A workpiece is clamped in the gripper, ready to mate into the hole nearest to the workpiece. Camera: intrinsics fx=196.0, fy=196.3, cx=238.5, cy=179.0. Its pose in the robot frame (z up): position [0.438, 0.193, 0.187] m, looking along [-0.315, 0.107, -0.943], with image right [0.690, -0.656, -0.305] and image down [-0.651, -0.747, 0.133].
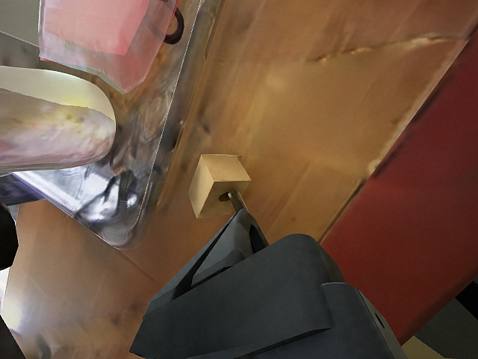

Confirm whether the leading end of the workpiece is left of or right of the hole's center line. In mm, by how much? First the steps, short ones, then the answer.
Leading end at [233, 192], hole at [226, 196]
Gap along the axis ≈ 1.9 mm
Pushed straight in, it lands at [232, 190]
Its miss has a component of 7.8 px right
Scale that way ≈ 1.24 px/mm
Offset = 7.8 / 1.24 = 6.3 mm
=> 6.3 mm right
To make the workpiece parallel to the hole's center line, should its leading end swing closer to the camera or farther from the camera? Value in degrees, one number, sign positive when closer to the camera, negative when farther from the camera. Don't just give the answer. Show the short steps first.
Leading end at [233, 192]
10 mm back along its center line: [238, 202]
If it were straight, that would be at [238, 201]
The difference has a component of 0.9 px farther from the camera
At about 0.63 px/mm, that's 0.9 / 0.63 = 1.4 mm
Its back end leans asin(1.4 / 10) = 8° that way, so its leading end points closer to the camera
=> -8
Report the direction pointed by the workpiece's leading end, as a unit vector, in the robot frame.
[0.10, 0.91, -0.41]
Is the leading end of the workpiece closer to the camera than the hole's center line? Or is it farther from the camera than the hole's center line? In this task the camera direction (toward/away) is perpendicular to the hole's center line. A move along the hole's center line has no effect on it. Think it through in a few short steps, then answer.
Leading end at [233, 192], hole at [226, 196]
Gap along the axis ≈ 1.9 mm
Pushed straight in, it lands at [232, 190]
Its miss has a component of 3.3 px closer to the camera
Scale that way ≈ 0.66 px/mm
Offset = 3.3 / 0.66 = 5.0 mm
=> closer
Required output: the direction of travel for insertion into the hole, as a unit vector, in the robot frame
[0.00, 0.86, -0.51]
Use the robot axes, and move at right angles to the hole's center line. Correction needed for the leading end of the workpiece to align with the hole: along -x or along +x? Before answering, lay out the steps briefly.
Move right ≈ -6.3 mm, along [0.88, -0.24, -0.40]
Move farther from the camera ≈ 4.9 mm, along [-0.47, -0.45, -0.76]
x: -6.3 × 0.88 + 4.9 × -0.47 = -7.8 mm
=> -x
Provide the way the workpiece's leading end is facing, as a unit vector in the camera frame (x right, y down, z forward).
[-0.40, -0.80, 0.45]
